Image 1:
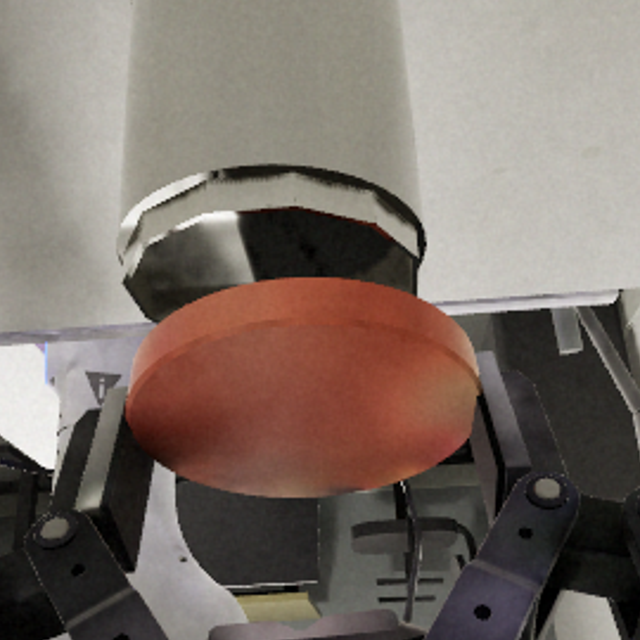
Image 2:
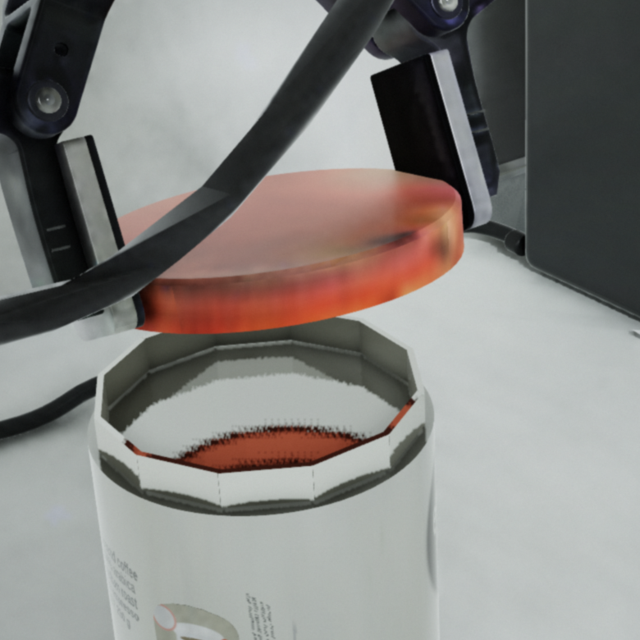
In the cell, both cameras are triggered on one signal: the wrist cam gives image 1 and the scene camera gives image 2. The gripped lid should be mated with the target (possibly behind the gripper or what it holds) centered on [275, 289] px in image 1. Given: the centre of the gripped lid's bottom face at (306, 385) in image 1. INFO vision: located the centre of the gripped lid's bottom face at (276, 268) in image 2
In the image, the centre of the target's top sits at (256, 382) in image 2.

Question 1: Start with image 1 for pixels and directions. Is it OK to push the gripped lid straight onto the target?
No. Swing the gripped lid's tail end 10° farther from the camera, pivoting on its leading end. Shift the gripped lid 6.4 mm left. Then slide it straight on.
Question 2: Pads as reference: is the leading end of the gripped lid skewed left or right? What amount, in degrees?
0°
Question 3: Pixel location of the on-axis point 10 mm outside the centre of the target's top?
(275, 328)
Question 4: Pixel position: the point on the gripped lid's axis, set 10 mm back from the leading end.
(307, 424)
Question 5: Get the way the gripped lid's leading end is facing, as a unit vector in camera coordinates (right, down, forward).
[-0.06, -0.83, 0.55]
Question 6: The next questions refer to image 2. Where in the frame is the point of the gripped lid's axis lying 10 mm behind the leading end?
(268, 220)
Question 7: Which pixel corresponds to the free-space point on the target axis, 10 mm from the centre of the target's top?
(253, 339)
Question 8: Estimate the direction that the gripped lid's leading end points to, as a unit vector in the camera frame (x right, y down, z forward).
[0.16, 0.94, 0.31]
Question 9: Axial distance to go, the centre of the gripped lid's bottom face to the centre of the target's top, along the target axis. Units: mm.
24.4 mm
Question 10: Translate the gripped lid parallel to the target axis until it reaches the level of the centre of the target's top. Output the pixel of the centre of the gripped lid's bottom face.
(283, 373)
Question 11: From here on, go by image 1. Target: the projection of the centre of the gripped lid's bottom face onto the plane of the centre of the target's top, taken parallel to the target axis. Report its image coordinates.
(302, 288)
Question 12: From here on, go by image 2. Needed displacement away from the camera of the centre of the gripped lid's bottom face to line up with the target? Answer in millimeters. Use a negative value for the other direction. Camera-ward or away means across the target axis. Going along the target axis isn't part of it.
-2.8
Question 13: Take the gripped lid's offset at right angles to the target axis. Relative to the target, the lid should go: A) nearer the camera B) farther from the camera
A
